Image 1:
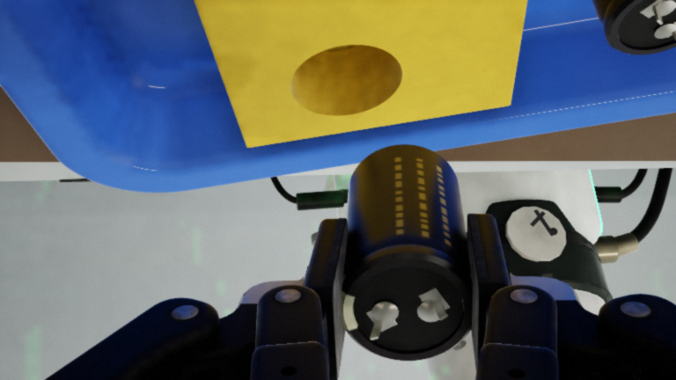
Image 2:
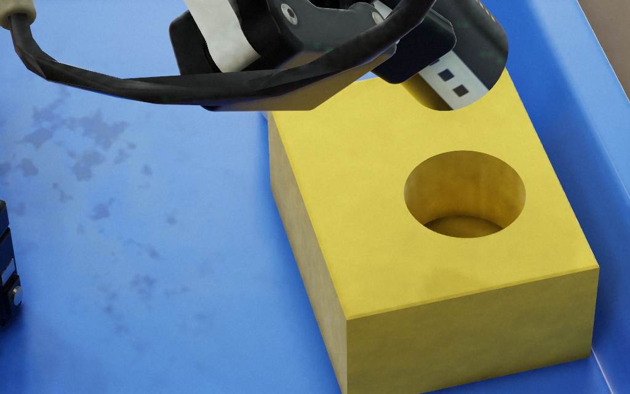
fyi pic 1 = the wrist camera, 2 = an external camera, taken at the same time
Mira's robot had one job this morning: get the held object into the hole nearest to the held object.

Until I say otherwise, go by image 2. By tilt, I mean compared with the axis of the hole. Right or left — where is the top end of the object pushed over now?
It is pushed over to the left.
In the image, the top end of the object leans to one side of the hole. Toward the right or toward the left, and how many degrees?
Toward the left, 26°
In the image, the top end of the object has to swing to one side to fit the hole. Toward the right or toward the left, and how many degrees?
Toward the right, 26°
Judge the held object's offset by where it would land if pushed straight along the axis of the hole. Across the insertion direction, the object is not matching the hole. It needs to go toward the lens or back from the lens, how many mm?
Toward the lens, 9.9 mm.
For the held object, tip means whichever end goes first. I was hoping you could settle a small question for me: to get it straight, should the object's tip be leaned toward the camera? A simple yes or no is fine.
Yes
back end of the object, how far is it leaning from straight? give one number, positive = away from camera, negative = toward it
-18°
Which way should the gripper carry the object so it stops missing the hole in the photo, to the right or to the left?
It should carry it to the right.
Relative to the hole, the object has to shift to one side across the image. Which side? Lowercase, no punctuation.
right
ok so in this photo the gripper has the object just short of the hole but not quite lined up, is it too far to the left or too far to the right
too far to the left
